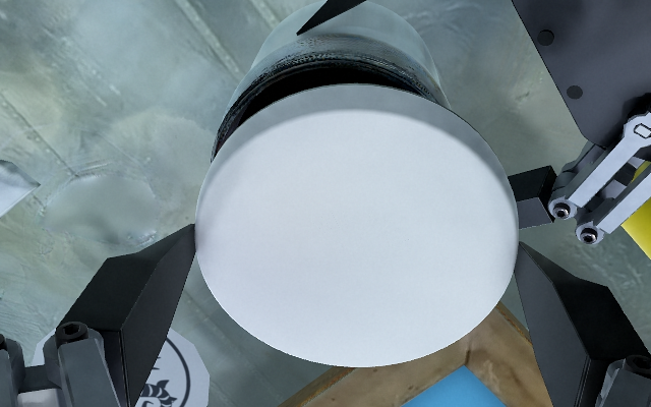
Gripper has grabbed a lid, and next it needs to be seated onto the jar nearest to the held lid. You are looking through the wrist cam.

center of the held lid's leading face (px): (355, 228)
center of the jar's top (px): (335, 187)
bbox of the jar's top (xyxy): [210, 63, 461, 294]
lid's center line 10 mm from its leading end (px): (354, 250)
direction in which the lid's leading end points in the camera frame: [0.06, -0.54, 0.84]

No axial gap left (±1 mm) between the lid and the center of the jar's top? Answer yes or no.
no
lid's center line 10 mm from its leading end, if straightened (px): (354, 245)
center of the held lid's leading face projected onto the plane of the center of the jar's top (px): (356, 176)

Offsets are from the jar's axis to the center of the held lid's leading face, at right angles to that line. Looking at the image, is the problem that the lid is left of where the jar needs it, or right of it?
It's right of it.

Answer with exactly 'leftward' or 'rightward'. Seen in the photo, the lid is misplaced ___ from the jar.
rightward

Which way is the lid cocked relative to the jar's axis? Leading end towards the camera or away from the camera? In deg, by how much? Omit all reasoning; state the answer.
9 deg towards

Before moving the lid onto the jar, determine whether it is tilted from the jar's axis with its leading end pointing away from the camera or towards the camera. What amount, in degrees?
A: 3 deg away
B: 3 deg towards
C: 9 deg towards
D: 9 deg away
C

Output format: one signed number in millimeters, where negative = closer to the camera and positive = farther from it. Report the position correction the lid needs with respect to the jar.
4.4
